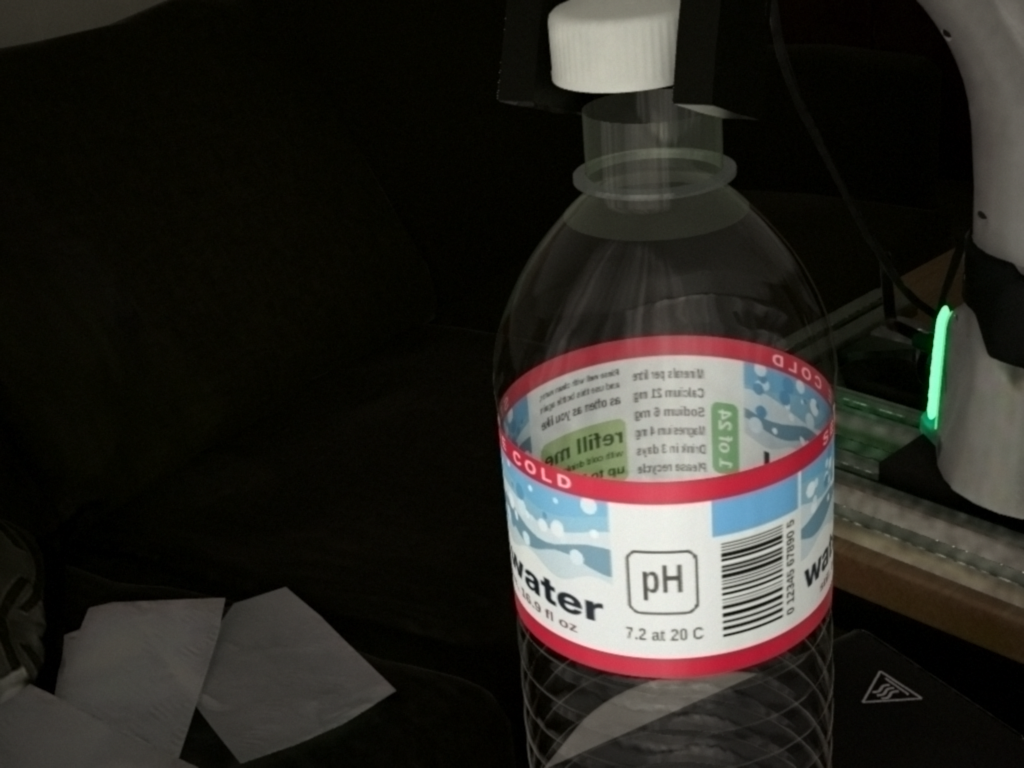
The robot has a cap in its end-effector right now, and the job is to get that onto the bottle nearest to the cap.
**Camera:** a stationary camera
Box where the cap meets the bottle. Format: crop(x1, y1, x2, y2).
crop(480, 0, 840, 360)
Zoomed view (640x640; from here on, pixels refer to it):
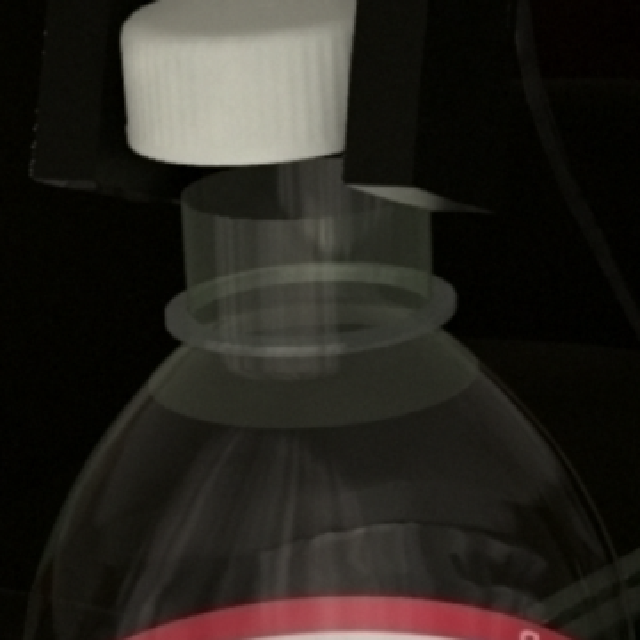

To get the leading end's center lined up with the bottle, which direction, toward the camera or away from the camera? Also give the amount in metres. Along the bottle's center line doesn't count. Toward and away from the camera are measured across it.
0.000 m

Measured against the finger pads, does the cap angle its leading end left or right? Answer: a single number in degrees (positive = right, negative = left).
0

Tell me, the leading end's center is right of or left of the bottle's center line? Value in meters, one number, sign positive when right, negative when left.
-0.003

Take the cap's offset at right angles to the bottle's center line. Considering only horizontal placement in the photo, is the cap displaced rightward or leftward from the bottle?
It's displaced leftward.

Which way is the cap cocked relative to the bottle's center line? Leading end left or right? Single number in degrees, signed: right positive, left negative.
1

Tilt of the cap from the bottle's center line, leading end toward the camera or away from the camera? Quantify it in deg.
2° away

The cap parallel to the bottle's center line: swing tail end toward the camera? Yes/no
No
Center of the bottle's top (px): (309, 299)
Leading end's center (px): (272, 124)
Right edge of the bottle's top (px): (456, 289)
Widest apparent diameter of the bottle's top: 290 px
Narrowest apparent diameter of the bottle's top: 82 px
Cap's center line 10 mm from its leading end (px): (264, 18)
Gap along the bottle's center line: 0.017 m
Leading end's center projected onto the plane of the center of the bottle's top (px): (282, 302)
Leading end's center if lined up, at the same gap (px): (300, 121)
